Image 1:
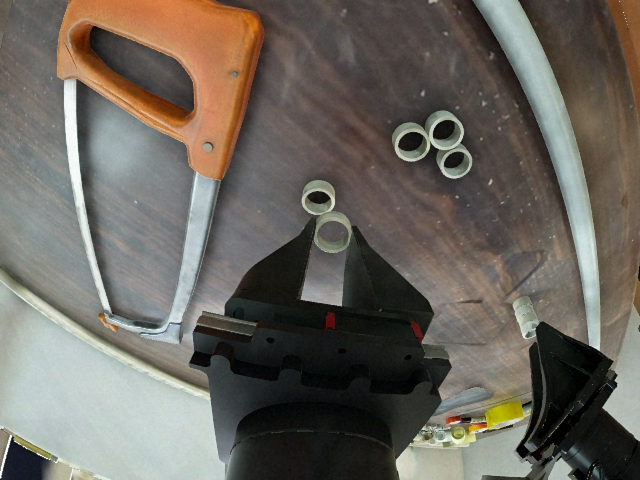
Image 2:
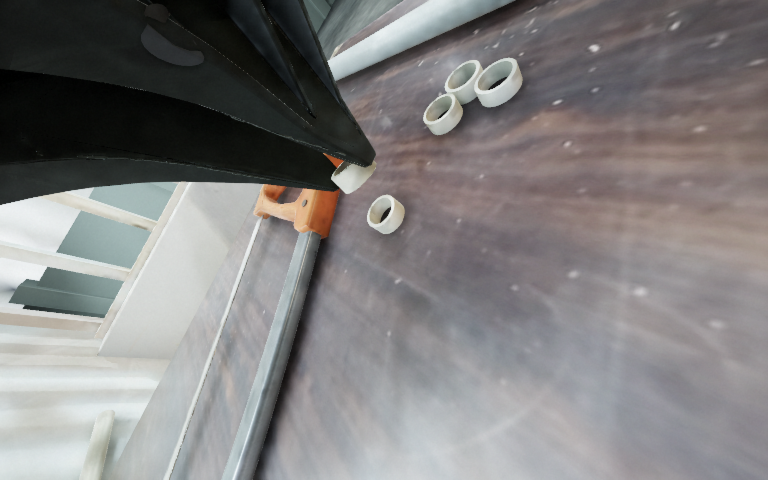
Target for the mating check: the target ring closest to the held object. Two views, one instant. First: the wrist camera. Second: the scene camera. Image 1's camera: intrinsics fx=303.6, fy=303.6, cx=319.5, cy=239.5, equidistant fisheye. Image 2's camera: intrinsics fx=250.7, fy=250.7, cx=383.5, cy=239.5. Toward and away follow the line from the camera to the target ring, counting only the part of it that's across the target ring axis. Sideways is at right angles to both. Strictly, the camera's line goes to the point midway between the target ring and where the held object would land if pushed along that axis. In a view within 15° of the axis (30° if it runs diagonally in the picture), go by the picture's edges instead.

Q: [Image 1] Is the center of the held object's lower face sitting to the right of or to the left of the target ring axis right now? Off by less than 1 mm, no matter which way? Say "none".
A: Right
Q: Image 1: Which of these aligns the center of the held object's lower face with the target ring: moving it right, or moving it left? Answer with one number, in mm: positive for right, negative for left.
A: -9.3
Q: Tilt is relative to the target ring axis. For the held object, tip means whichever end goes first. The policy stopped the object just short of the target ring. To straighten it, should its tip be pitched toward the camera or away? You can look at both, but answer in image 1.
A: Its tip should be pitched toward the camera.
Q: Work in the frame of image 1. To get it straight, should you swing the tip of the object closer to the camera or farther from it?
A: closer
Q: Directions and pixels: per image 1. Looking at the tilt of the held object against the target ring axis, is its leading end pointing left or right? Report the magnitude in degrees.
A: 1° left
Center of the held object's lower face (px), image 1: (332, 228)
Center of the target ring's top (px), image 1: (318, 202)
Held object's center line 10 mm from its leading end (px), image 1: (332, 235)
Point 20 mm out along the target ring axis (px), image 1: (316, 222)
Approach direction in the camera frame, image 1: [0.04, -0.68, 0.73]
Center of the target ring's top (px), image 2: (380, 210)
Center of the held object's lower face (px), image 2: (360, 178)
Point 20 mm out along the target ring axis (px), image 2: (355, 193)
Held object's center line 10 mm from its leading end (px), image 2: (346, 163)
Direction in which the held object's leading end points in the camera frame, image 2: [0.64, 0.61, 0.46]
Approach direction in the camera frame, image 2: [0.65, 0.37, 0.67]
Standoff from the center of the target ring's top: 25.1 mm
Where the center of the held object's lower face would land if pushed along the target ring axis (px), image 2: (392, 202)
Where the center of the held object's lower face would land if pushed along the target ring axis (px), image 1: (332, 202)
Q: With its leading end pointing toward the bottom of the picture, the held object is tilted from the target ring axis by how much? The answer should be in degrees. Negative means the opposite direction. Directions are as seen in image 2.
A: 10
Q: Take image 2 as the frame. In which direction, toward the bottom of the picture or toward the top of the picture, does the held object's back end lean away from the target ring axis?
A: Up
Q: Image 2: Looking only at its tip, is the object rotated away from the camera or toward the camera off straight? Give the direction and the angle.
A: Toward the camera, 15°
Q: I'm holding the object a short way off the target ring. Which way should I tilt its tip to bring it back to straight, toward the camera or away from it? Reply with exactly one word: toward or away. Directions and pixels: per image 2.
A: away
